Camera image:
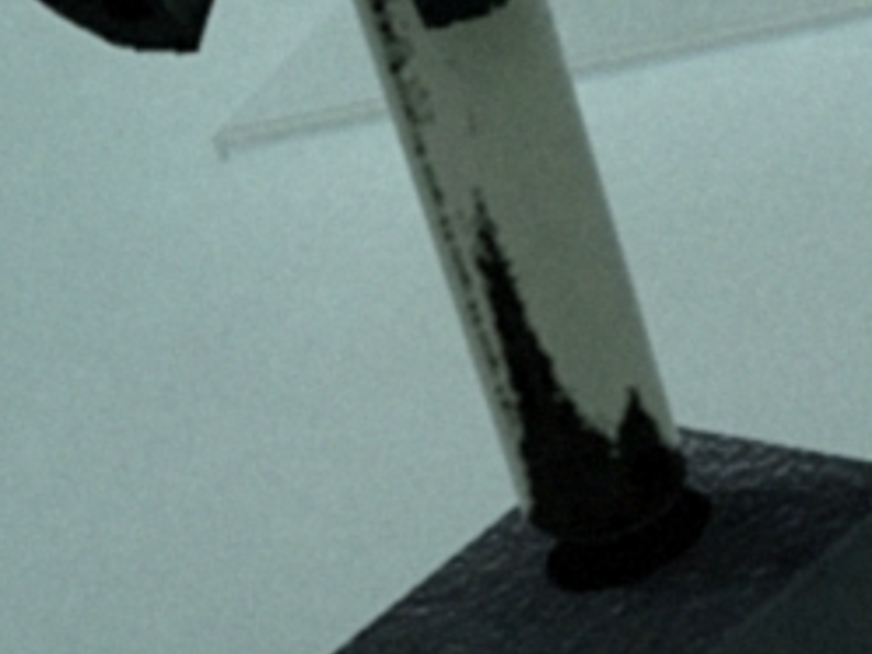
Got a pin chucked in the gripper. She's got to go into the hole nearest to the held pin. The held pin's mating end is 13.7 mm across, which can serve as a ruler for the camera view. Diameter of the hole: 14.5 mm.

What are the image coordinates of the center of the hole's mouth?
(628, 538)

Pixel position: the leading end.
(606, 492)

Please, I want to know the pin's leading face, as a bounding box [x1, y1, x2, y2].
[522, 437, 689, 548]

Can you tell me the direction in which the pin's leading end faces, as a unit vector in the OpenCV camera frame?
[0.26, 0.83, 0.49]

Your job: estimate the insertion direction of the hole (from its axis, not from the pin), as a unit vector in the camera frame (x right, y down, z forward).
[0.40, 0.86, 0.32]

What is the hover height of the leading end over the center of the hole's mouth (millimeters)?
5

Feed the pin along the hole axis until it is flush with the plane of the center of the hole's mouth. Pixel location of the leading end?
(628, 539)

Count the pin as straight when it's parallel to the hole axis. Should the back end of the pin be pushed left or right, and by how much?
Left, 6.1°

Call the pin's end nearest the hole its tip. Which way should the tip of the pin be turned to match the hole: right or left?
Right

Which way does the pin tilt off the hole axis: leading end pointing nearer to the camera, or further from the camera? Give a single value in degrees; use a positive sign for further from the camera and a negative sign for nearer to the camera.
11.2

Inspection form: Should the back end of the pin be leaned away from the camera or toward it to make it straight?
The back end should be leaned 11.2° away from the camera.
